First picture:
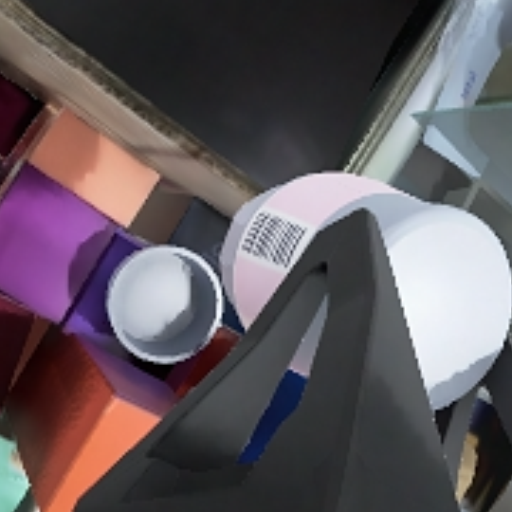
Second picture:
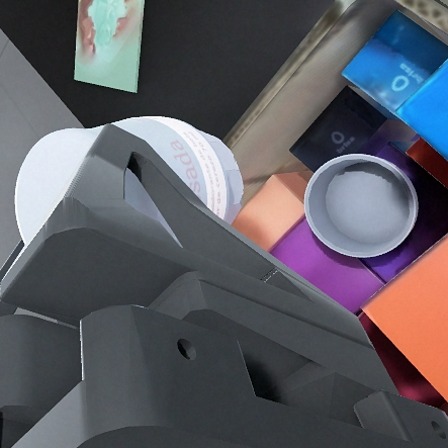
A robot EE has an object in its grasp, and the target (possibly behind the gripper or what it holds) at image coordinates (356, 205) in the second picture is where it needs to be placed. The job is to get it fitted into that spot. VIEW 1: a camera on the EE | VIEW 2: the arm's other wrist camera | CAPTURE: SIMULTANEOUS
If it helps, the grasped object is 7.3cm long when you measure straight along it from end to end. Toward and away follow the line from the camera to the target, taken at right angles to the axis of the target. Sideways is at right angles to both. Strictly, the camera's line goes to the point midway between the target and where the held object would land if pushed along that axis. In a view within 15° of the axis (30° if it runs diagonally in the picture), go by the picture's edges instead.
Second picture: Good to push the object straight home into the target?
No. Shift the object 23 mm down in the image and 29 mm toward the camera. Then push it straight in.

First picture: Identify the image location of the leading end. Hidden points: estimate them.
(291, 258)

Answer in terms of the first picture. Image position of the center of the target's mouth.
(167, 305)

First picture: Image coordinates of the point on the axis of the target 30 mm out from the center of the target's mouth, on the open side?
(186, 320)

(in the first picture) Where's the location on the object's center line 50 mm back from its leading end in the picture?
(380, 293)

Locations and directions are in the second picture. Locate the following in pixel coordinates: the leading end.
(189, 186)

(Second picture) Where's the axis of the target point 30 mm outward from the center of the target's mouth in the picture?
(337, 211)

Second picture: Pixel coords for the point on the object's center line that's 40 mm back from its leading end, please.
(130, 196)

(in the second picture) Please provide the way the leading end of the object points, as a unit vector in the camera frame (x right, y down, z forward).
[0.63, -0.06, 0.78]

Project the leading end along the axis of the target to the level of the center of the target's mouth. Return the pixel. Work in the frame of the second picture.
(292, 174)

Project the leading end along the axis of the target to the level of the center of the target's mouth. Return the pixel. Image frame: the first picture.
(187, 226)
